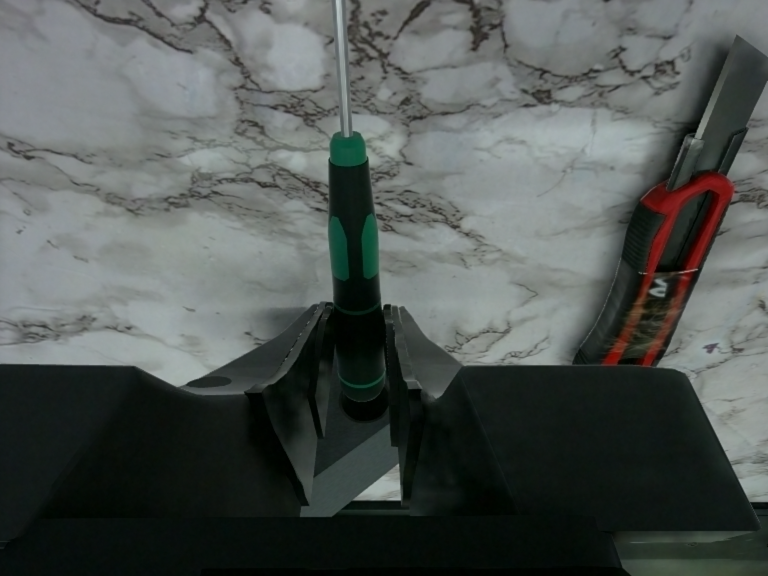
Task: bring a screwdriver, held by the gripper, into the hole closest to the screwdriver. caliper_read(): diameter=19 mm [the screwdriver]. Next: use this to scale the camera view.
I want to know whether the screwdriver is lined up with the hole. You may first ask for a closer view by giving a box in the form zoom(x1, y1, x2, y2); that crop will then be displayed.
zoom(280, 240, 460, 420)
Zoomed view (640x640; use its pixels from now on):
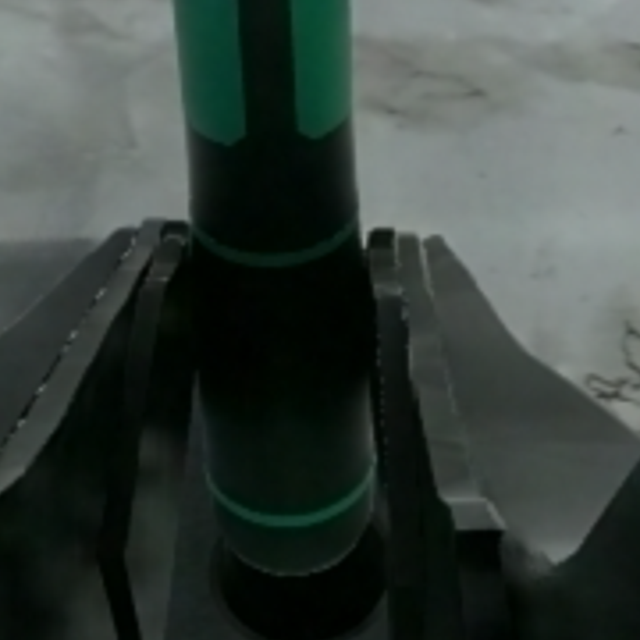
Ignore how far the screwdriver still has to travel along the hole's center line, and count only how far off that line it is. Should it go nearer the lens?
Yes
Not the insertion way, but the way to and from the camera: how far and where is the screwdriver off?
2.0 mm too far from the camera
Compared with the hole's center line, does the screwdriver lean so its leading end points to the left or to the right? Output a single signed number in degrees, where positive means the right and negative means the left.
0
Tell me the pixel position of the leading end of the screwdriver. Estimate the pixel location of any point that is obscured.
(294, 520)
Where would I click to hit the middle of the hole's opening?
(303, 566)
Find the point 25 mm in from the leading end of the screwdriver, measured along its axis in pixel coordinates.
(284, 373)
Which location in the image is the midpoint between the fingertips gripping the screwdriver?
(276, 230)
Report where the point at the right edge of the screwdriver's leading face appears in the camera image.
(366, 514)
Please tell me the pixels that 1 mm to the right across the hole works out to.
8.5
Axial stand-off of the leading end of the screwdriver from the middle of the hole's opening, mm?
6.5 mm
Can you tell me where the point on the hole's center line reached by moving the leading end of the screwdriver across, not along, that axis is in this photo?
(301, 533)
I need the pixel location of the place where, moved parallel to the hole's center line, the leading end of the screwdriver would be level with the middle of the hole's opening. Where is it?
(296, 553)
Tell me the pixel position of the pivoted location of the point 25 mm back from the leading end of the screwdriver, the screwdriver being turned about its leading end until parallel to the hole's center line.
(283, 375)
